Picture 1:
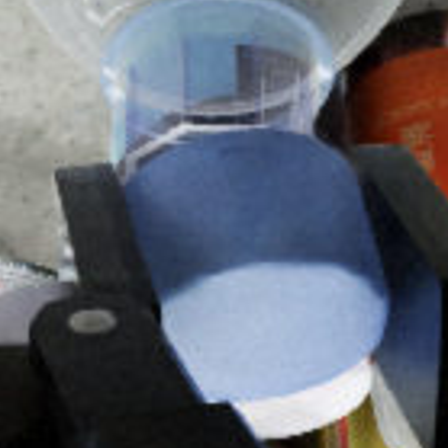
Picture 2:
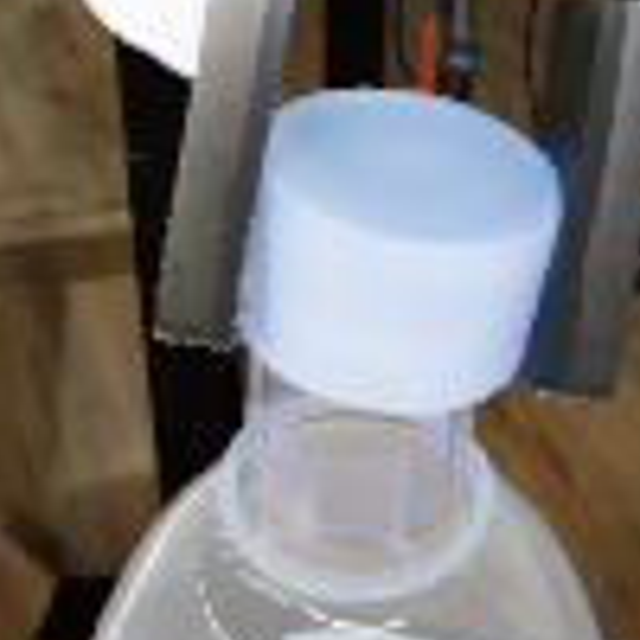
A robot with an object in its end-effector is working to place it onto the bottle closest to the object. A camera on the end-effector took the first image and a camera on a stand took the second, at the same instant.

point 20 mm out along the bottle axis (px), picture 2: (365, 216)
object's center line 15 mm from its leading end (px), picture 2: (406, 191)
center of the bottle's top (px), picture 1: (217, 181)
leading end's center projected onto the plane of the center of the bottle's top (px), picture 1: (232, 172)
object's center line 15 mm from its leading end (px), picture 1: (255, 311)
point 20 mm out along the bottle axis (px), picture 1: (219, 319)
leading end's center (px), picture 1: (233, 211)
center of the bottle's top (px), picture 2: (360, 371)
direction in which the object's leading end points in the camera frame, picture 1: [-0.06, -0.76, 0.65]

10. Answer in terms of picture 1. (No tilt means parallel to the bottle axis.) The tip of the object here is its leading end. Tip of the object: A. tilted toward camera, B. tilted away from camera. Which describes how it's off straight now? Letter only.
B

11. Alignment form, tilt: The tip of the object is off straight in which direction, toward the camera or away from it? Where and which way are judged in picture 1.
The tip is off straight by 4° away from the camera.
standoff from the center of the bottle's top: 5.9 mm
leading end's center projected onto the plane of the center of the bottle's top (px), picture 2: (377, 359)
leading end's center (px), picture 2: (379, 317)

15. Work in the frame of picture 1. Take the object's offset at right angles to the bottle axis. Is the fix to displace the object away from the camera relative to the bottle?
Yes

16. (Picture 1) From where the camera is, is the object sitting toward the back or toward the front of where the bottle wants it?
front

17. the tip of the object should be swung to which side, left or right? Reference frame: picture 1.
right
